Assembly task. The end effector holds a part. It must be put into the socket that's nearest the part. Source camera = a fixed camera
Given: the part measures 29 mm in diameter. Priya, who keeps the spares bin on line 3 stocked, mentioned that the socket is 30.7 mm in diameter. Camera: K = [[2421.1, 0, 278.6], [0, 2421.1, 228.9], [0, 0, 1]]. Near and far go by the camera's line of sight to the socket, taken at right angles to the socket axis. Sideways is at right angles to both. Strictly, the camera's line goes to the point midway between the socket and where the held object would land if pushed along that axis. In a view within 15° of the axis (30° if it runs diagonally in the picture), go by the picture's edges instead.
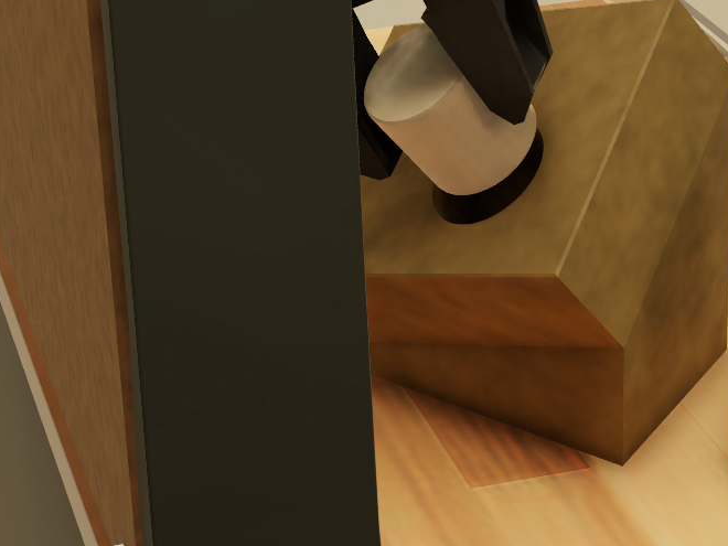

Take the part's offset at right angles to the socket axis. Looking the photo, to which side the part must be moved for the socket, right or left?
Left

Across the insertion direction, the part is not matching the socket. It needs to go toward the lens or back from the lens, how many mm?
Toward the lens, 3.0 mm.

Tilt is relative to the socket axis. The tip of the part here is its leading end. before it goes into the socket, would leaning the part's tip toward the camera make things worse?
no
